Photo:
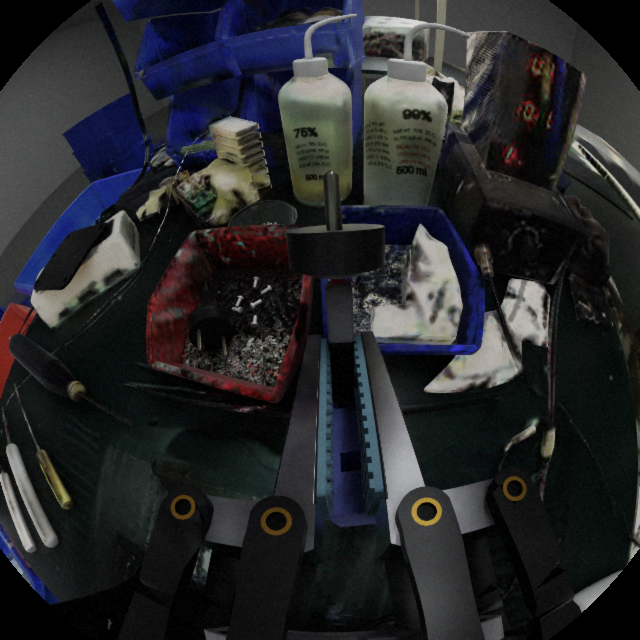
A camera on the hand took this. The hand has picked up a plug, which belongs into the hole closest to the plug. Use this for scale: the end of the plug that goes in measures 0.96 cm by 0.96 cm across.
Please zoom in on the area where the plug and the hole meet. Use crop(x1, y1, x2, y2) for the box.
crop(260, 290, 410, 440)
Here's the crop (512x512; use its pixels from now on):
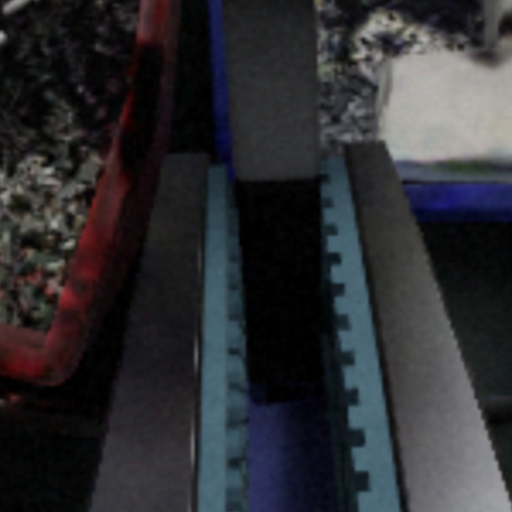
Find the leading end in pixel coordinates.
[285, 363]
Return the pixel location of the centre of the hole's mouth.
[291, 364]
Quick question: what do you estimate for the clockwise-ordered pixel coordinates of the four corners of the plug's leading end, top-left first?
[247, 340], [322, 338], [325, 387], [245, 389]
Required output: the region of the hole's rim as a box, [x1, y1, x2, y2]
[246, 322, 339, 407]
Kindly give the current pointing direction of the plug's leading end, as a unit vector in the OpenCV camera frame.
[0.08, 0.91, 0.40]
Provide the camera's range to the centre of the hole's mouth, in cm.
12.0 cm
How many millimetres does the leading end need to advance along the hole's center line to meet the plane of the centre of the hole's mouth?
4 mm
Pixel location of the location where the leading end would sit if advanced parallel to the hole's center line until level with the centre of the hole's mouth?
[290, 378]
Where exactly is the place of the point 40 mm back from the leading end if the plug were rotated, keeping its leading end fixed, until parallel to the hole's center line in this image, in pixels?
[208, 122]
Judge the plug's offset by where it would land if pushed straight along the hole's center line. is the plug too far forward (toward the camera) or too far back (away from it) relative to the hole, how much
too far forward, 2 mm
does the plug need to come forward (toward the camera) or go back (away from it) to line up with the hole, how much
back, 2 mm
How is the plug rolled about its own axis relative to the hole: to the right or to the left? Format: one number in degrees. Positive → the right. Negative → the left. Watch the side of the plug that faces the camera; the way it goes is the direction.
-2
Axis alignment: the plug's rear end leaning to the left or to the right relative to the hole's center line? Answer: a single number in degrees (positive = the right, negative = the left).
12
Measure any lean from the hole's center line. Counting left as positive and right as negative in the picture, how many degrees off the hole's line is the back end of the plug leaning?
-12°
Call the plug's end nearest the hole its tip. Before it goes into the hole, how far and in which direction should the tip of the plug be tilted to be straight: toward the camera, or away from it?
13° away from the camera
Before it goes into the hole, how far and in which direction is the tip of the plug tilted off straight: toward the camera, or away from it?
13° toward the camera
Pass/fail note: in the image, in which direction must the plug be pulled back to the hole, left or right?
Right
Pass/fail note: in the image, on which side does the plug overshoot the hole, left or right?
Left
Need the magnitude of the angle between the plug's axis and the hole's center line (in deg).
18 degrees
